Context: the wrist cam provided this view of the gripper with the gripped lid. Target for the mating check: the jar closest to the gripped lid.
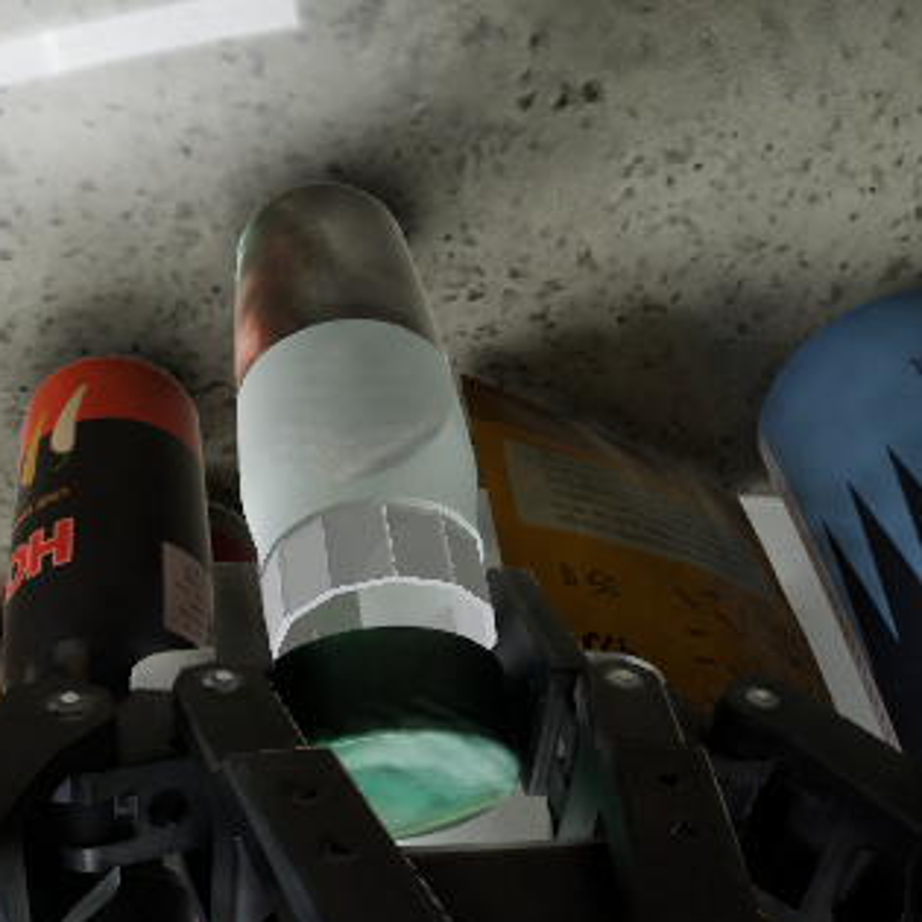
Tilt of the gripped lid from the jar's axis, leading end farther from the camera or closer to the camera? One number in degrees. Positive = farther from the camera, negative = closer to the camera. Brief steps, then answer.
If it were straight, the gripped lid would be seen about 60° from end-on
It's seen about 61° from end-on
Its rear end leans 61 - 60 = 1° farther from the camera, so its leading end points closer to the camera
=> -1

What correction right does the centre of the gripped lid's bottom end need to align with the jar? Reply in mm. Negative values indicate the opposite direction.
2.1

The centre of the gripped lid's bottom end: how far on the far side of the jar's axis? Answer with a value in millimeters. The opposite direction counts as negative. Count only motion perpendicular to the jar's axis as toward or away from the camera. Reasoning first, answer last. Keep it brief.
Leading end at (377, 696), jar at (383, 646)
Gap along the axis ≈ 4.9 mm
Pushed straight on, it lands at (373, 670)
Its miss has a component of 21.7 px farther from the camera
Scale that way ≈ 3.38 px/mm
Offset = 21.7 / 3.38 = 6.4 mm
=> 6.4

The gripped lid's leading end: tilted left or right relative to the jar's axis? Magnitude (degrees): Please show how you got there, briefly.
Leading end at (377, 696)
10 mm back along its center line: (383, 752)
If it were straight, that would be at (385, 751)
The difference has a component of 1.6 px left
At about 6.53 px/mm, that's 1.6 / 6.53 = 0.2 mm
Its rear end leans asin(0.2 / 10) = 1° that way, so its leading end points right
=> right, 1°

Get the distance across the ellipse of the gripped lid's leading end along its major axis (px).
259 px

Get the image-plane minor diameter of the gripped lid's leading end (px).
130 px

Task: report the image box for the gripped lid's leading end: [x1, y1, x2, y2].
[247, 622, 505, 755]

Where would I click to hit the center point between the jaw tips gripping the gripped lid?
(365, 612)

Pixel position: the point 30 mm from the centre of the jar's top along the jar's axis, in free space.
(409, 822)
